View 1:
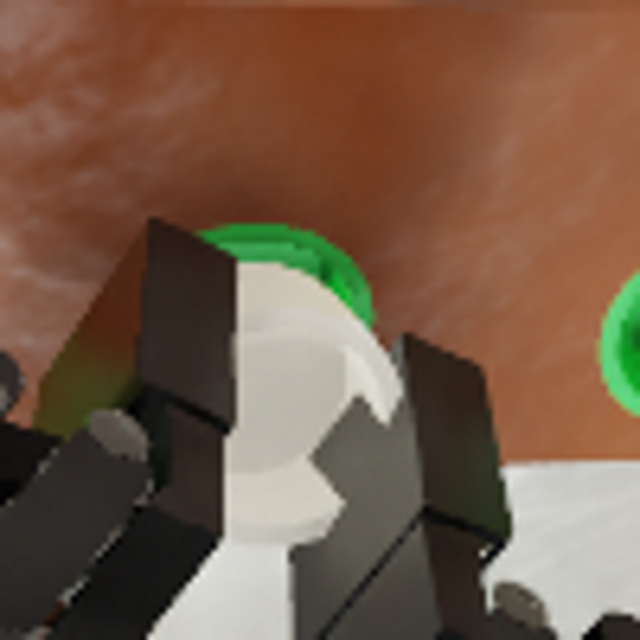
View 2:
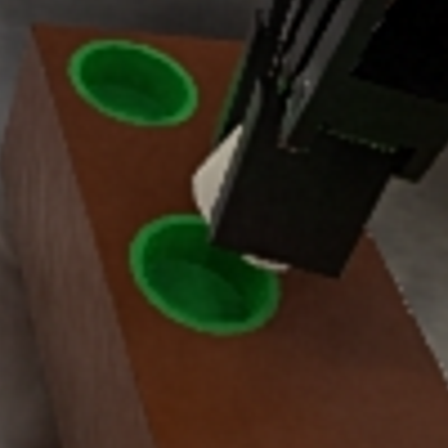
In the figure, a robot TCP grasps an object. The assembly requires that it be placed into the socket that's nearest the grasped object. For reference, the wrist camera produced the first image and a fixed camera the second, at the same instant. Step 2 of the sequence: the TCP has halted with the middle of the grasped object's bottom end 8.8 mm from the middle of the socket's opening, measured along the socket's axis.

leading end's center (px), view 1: (244, 373)
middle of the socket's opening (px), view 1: (237, 334)
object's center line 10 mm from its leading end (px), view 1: (269, 412)
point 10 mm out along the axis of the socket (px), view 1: (258, 412)
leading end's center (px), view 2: (241, 222)
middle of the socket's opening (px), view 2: (206, 271)
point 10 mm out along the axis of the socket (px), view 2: (228, 223)
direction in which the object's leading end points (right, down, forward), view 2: [-0.61, 0.65, 0.45]
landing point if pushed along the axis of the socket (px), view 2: (221, 264)
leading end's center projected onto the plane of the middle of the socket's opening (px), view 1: (225, 306)
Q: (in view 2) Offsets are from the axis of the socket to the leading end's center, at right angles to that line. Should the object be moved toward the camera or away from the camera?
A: toward the camera
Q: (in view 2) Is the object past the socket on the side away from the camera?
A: Yes
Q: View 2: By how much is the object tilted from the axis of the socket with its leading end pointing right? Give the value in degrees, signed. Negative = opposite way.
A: -17.1
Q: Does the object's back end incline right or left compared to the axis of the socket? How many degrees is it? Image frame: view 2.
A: right, 17.1 deg
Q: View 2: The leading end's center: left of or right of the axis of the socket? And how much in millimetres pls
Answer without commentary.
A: right, 2 mm
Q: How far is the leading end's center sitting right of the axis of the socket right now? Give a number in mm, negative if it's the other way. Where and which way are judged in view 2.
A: 2
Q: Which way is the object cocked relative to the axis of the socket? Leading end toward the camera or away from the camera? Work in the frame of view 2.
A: toward
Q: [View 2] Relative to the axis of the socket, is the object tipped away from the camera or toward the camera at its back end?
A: away
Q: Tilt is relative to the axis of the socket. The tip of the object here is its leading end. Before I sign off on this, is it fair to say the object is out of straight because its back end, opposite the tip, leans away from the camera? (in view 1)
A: No
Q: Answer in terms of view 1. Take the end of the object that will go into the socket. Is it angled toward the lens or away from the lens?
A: Away from the lens
